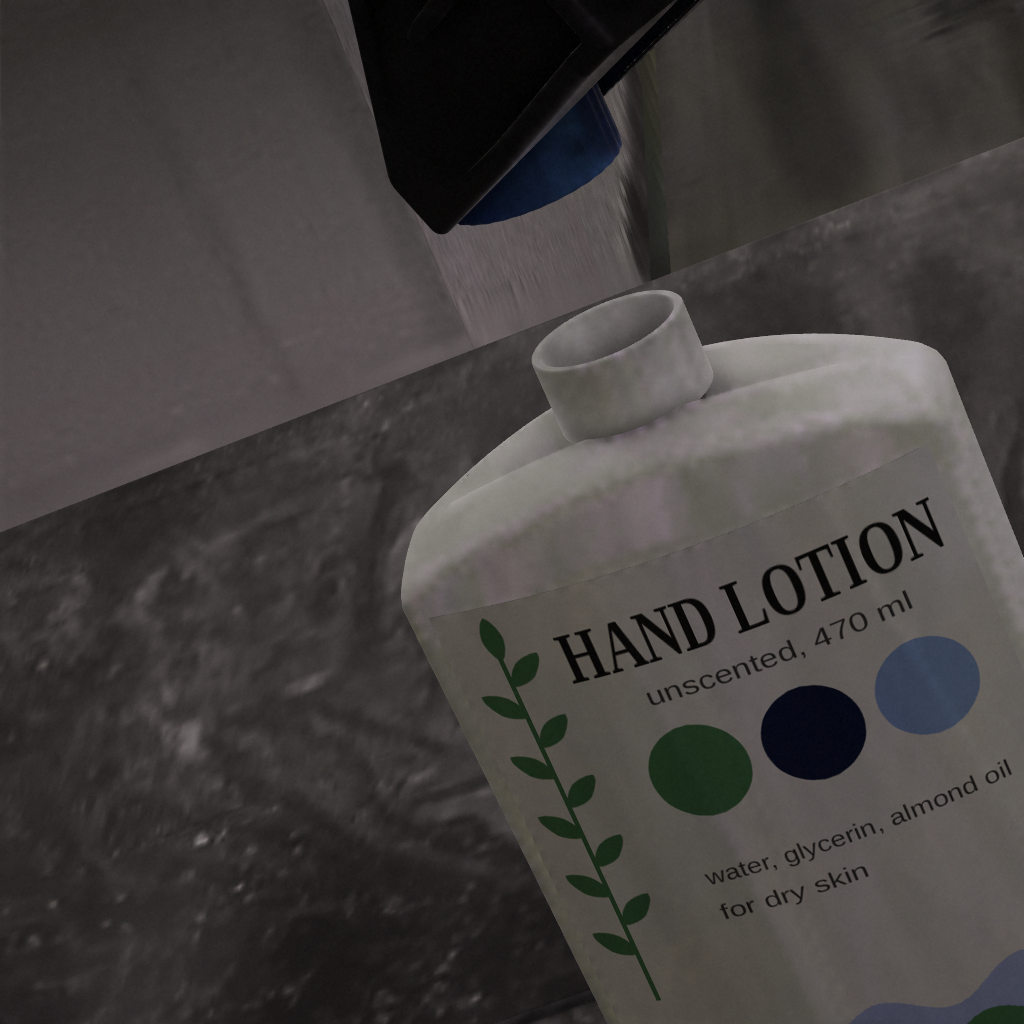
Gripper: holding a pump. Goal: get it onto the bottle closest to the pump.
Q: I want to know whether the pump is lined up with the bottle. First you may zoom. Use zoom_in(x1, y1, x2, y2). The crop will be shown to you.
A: zoom_in(340, 60, 780, 500)
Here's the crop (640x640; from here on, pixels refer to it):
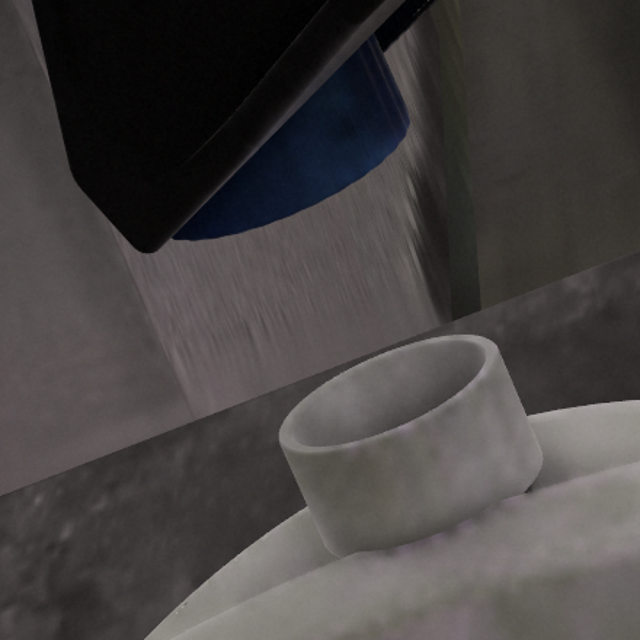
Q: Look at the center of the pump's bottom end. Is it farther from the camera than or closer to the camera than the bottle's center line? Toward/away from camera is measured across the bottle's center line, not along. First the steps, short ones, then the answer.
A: Bottom at [284, 175], bottle at [387, 392]
Gap along the axis ≈ 29.7 mm
Pushed straight on, it lands at [387, 413]
Its miss has a component of 20.2 px closer to the camera
Scale that way ≈ 3.04 px/mm
Offset = 20.2 / 3.04 = 6.6 mm
=> closer
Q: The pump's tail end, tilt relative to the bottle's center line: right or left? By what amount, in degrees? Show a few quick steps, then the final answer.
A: Bottom at [284, 175]
10 mm back along its center line: [248, 93]
If it were straight, that would be at [248, 93]
The difference has a component of 0.4 px left
At about 9.34 px/mm, that's 0.4 / 9.34 = 0.0 mm
Its tail end leans asin(0.0 / 10) = 0° that way
=> 0 deg
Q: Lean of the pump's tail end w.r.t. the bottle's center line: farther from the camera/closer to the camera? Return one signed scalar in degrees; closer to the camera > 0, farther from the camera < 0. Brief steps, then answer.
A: Bottom at [284, 175]
10 mm back along its center line: [248, 93]
If it were straight, that would be at [248, 93]
The difference has a component of 0.1 px farther from the camera
At about 2.63 px/mm, that's 0.1 / 2.63 = 0.0 mm
Its tail end leans asin(0.0 / 10) = 0° that way
=> 0
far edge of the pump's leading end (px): [268, 138]
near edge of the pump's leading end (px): [300, 214]
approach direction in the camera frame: [0.38, 0.85, 0.36]
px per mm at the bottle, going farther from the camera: 3.0
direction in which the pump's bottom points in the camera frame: [0.39, 0.85, 0.36]
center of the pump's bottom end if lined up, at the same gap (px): [284, 155]
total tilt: 0 deg
